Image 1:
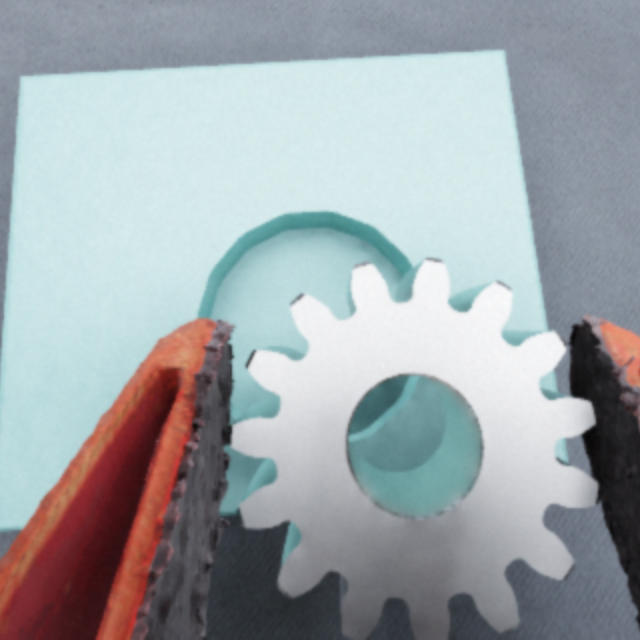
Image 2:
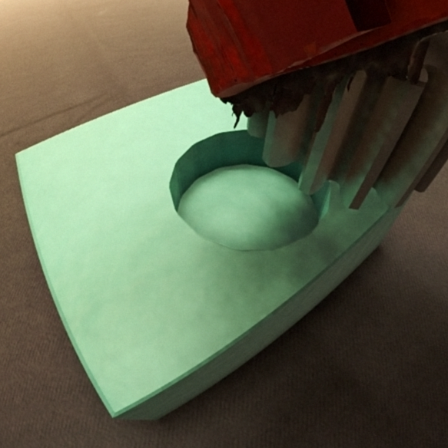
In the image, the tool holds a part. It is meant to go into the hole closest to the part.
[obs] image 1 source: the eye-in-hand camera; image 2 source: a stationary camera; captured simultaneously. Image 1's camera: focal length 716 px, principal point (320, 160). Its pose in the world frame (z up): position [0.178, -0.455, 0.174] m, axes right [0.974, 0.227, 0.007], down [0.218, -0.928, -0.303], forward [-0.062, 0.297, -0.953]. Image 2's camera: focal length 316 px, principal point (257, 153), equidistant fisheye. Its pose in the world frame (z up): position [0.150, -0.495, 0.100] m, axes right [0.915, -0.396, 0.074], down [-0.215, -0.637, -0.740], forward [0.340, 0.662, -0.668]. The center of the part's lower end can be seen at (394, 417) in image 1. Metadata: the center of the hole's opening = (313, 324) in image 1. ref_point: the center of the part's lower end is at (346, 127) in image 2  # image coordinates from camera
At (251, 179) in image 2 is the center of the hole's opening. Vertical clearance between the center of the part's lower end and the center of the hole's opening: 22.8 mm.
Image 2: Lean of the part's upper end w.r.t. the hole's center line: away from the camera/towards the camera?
towards
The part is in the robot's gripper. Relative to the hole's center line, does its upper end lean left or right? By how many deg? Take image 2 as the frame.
right, 2°
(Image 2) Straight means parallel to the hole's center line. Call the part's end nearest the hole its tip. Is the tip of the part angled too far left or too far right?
Too far left
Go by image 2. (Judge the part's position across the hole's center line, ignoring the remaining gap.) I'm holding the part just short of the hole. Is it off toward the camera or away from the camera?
It's off toward the camera.
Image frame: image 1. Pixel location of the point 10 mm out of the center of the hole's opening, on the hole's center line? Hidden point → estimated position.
(313, 319)
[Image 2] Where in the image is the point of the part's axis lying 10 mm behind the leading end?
(360, 89)
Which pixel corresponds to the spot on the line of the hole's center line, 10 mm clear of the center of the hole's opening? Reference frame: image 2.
(253, 151)
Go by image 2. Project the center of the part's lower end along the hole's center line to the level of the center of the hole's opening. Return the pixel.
(323, 197)
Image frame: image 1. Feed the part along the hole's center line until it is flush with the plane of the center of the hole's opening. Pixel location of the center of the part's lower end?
(381, 412)
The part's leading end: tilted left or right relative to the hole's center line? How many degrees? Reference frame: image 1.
right, 1°
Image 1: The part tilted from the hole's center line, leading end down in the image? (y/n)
no
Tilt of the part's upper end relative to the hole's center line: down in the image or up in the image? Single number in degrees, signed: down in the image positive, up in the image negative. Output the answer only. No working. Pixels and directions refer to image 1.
4
